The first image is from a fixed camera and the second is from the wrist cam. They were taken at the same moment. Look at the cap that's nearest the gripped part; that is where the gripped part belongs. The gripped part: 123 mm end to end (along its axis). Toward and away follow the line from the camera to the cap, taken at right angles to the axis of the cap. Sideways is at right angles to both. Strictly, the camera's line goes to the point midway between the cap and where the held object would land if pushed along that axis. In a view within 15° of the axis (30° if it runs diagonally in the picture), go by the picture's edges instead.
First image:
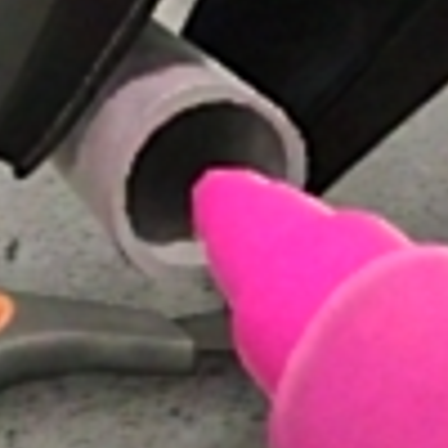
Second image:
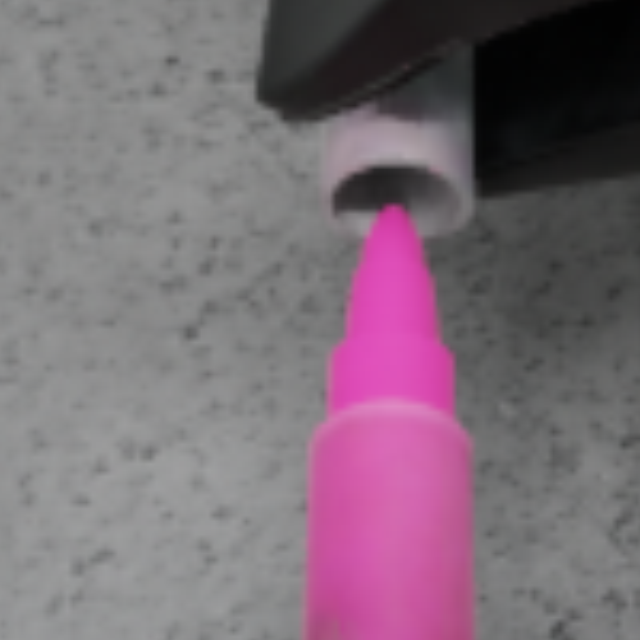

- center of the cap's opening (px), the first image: (208,184)
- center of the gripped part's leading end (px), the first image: (208,185)
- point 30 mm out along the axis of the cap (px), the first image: (444,416)
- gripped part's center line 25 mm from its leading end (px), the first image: (393,374)
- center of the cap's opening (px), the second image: (395,204)
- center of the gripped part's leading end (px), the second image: (393,208)
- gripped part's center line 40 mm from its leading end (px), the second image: (390,591)
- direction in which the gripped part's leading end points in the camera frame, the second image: [-0.01, -0.94, 0.35]
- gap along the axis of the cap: 1 mm
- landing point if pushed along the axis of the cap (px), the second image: (393,202)
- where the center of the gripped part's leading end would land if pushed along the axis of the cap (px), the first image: (204,182)

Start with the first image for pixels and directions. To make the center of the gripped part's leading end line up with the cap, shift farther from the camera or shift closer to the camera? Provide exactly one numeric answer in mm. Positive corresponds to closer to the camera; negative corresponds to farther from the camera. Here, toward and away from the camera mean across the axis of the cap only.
0

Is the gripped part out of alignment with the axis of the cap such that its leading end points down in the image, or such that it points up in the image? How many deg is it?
up, 0.5°

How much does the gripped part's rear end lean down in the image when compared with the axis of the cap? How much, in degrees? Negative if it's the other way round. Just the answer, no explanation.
0.5
